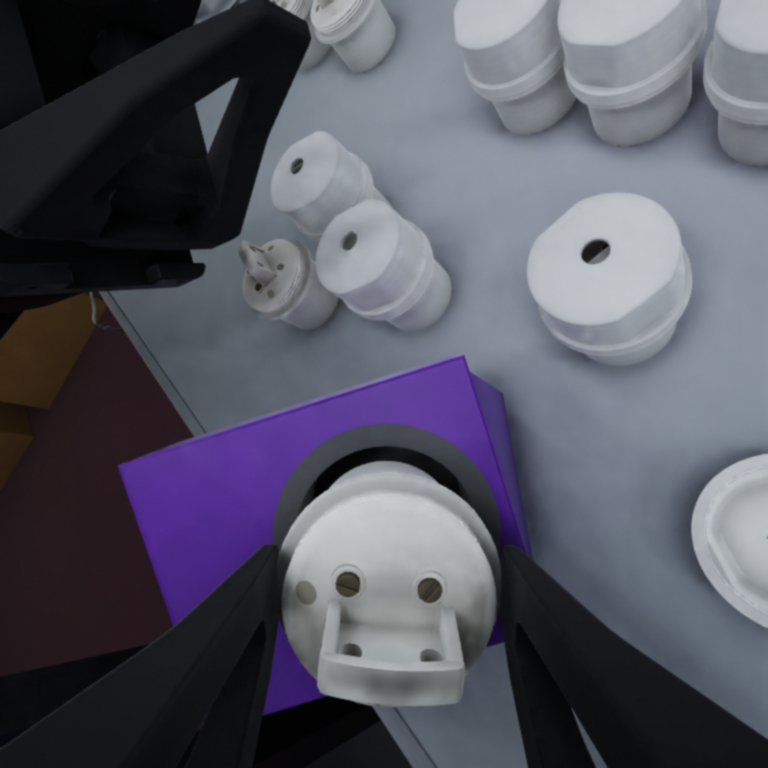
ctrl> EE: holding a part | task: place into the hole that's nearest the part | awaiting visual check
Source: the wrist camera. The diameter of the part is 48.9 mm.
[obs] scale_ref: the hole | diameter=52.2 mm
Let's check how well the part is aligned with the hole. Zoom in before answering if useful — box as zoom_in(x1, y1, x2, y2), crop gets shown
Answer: zoom_in(200, 330, 590, 720)
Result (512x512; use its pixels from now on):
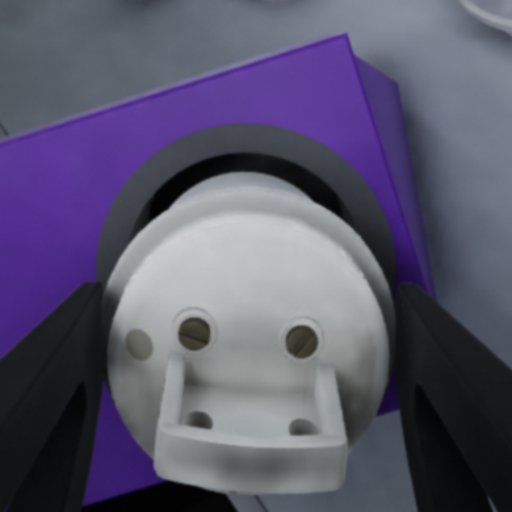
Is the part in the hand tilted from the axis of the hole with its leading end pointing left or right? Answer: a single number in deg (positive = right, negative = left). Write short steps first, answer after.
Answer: Leading end at (243, 262)
50 mm back along its center line: (250, 400)
If it were straight, that would be at (242, 392)
The difference has a component of 8.1 px right
At about 7.38 px/mm, that's 8.1 / 7.38 = 1.1 mm
Its back end leans asin(1.1 / 50) = 1° that way, so its leading end points left
So: -1
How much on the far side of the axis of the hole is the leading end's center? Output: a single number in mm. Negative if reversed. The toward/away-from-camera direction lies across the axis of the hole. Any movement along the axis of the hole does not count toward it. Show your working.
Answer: Leading end at (243, 262), hole at (245, 272)
Gap along the axis ≈ 1.2 mm
Pushed straight in, it lands at (243, 260)
Its miss has a component of 11.8 px toward the camera
Scale that way ≈ 4.54 px/mm
Offset = 11.8 / 4.54 = 2.6 mm
So: -2.6
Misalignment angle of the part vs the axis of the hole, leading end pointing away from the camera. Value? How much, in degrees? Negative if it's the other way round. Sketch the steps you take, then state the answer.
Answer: If it were straight, the part would be seen about 20° from end-on
It's seen about 21° from end-on
Its back end leans 21 - 20 = 1° away from the camera, so its leading end points toward the camera
So: -1
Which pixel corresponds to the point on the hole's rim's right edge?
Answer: (365, 273)
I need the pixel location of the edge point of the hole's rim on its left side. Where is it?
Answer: (124, 271)
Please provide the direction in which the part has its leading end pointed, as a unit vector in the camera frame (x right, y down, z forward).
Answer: [-0.01, -0.07, 1.00]
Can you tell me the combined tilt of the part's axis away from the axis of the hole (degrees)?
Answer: 2°
